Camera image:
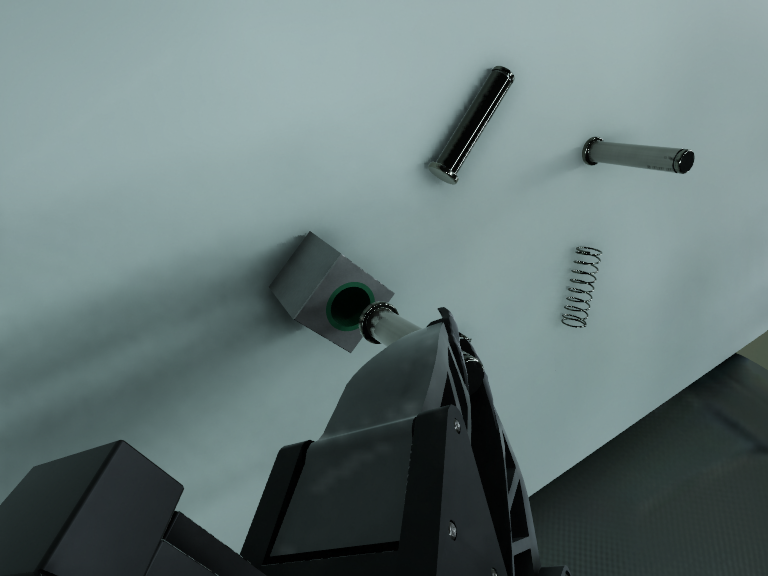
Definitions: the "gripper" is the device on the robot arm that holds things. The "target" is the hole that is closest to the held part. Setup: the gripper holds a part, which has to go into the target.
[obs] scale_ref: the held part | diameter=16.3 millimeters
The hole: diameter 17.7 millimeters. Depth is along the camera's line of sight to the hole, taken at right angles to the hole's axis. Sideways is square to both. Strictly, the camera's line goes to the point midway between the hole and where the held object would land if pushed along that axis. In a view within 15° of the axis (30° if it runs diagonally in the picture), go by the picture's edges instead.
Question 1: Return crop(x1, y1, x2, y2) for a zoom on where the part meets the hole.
crop(290, 250, 410, 370)
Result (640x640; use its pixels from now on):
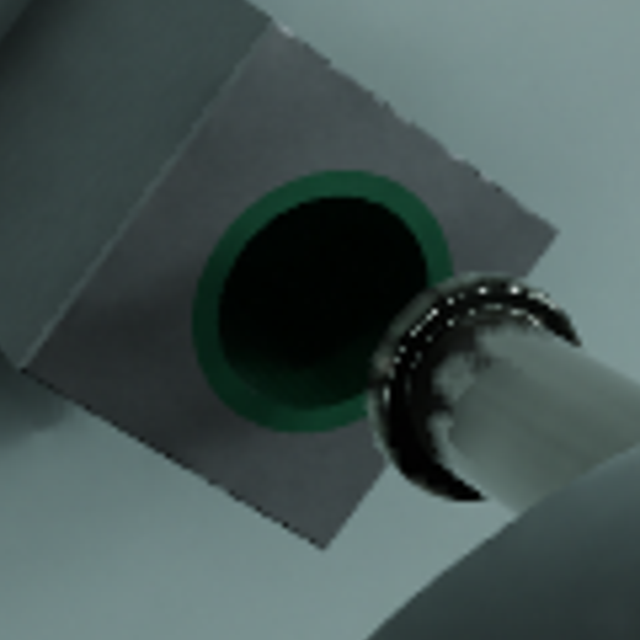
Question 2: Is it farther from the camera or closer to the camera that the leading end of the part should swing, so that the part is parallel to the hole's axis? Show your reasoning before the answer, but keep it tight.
Leading end at [468, 382]
10 mm back along its center line: [531, 421]
If it were straight, that would be at [532, 438]
The difference has a component of 11.4 px closer to the camera
At about 11.77 px/mm, that's 11.4 / 11.77 = 1.0 mm
Its back end leans asin(1.0 / 10) = 6° that way, so its leading end points farther from the camera
Final answer: Closer
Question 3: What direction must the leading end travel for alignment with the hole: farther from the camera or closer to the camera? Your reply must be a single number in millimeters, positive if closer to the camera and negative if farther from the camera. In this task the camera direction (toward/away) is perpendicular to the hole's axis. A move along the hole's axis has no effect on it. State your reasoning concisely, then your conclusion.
Leading end at [468, 382], hole at [325, 303]
Gap along the axis ≈ 20.5 mm
Pushed straight in, it lands at [354, 280]
Its miss has a component of 6.1 px farther from the camera
Scale that way ≈ 10.93 px/mm
Offset = 6.1 / 10.93 = 0.6 mm
Final answer: 0.6
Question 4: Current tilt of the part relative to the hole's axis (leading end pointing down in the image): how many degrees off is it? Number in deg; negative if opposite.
5
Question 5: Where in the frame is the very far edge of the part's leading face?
[541, 447]
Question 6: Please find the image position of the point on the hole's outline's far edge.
[395, 367]
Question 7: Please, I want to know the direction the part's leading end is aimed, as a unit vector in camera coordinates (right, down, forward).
[-0.44, -0.21, 0.88]
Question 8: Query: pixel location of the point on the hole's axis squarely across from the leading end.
[437, 407]
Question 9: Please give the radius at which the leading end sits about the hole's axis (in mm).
2.9 mm
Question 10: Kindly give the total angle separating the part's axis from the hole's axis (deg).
7°
